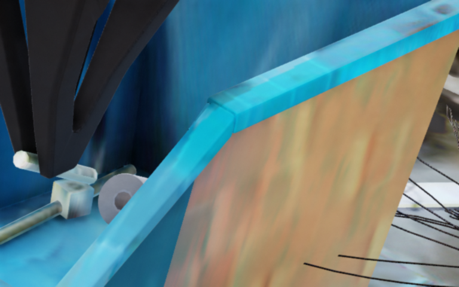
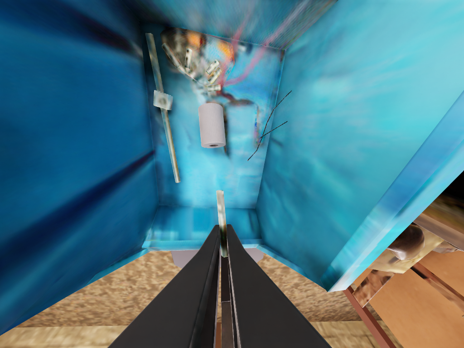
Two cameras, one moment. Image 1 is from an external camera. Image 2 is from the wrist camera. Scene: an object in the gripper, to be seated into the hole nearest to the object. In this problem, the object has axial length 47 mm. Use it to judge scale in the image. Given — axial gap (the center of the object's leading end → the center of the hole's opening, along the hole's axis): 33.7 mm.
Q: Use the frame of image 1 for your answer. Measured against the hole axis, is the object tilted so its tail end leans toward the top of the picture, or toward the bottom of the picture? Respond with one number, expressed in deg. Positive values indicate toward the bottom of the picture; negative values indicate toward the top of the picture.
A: -0.4
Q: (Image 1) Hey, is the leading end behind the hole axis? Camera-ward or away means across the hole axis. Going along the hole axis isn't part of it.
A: no
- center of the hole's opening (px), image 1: (123, 201)
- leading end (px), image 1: (90, 176)
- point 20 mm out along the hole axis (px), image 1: (97, 196)
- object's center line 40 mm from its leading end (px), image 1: (31, 161)
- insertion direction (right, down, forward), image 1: [0.36, 0.11, 0.93]
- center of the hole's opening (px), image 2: (213, 145)
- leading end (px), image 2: (219, 190)
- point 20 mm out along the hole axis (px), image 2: (216, 171)
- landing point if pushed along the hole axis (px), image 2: (215, 143)
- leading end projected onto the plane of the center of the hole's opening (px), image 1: (134, 185)
